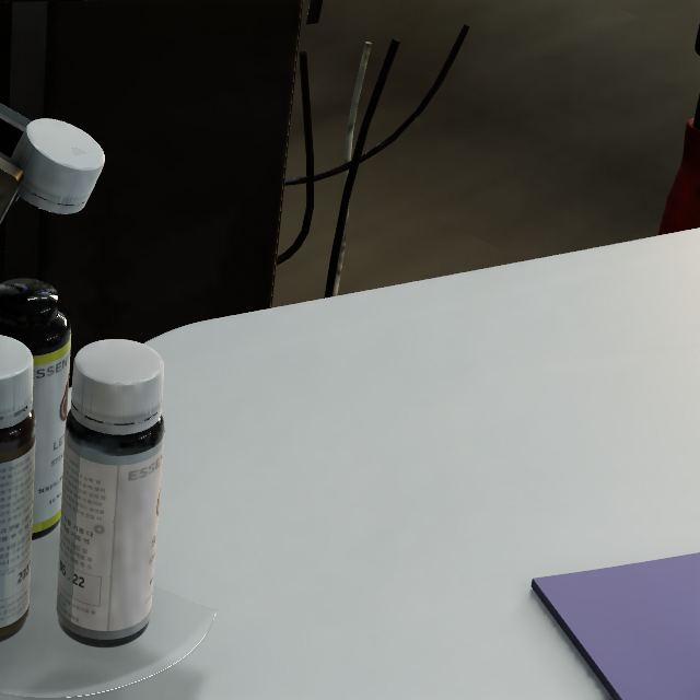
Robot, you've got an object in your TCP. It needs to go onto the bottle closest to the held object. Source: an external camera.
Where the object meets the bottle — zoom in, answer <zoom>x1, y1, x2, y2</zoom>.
<zoom>0, 100, 230, 330</zoom>
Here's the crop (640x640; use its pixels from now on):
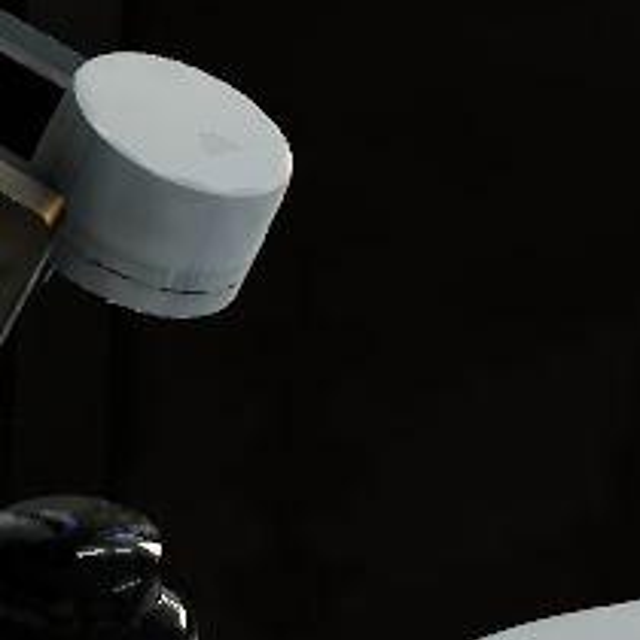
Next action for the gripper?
Tilt the object's upper end 20° left and 5° farther from the camera, pivoting on its lower end. Shift the object 3.9 mm left and 8.4 mm closer to the camera. Then slide it straight on.
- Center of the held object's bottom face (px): (126, 243)
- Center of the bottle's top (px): (71, 539)
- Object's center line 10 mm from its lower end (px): (168, 155)
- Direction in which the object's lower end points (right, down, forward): [-0.44, 0.74, 0.50]
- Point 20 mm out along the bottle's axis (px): (78, 345)
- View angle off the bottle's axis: 60°
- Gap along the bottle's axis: 26.1 mm
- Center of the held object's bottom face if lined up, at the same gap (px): (80, 284)
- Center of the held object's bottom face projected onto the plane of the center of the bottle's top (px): (116, 495)
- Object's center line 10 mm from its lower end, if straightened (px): (130, 143)
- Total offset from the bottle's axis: 9.3 mm
